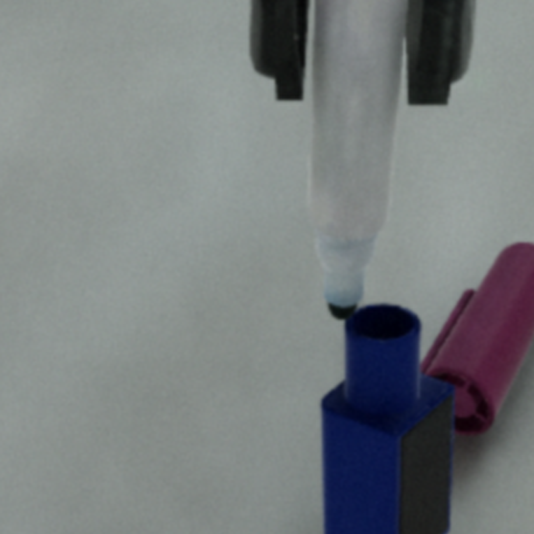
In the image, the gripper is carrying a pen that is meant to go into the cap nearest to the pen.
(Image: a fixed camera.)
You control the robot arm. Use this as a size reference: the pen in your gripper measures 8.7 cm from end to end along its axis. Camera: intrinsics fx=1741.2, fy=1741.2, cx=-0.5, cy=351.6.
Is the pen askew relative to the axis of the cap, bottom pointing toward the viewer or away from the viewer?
away
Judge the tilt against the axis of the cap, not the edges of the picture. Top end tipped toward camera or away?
toward
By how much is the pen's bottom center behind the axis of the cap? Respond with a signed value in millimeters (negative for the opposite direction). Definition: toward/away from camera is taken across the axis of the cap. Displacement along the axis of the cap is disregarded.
0
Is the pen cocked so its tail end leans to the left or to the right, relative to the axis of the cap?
right
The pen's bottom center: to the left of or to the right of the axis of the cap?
left
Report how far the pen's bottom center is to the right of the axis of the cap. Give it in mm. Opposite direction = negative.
-5
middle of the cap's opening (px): (382, 322)
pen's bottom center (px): (341, 316)
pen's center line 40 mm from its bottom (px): (359, 31)
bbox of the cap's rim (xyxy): [350, 306, 414, 339]
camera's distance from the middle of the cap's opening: 21.3 cm
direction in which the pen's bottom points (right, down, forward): [0.09, 0.73, 0.68]
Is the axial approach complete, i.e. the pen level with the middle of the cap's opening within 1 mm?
yes
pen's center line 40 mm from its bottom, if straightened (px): (340, 1)
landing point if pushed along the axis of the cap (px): (341, 321)
